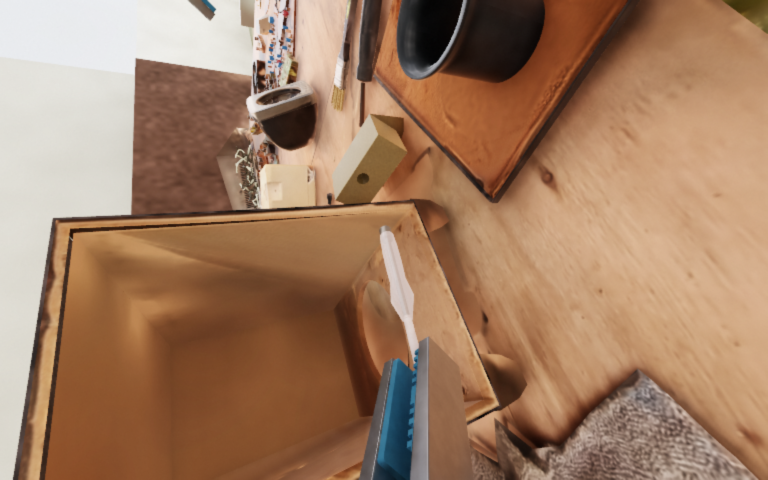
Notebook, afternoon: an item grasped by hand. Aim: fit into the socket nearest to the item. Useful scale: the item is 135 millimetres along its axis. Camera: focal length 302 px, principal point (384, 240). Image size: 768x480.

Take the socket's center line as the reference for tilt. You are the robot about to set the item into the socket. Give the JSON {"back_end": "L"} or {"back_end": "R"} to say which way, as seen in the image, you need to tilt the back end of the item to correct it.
{"back_end": "R"}
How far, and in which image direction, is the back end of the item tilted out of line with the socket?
2° to the left
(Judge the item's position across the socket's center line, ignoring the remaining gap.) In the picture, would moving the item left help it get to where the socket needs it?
Yes
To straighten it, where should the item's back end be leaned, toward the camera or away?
It should be leaned away from the camera.
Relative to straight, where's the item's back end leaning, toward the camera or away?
It's leaning toward the camera.
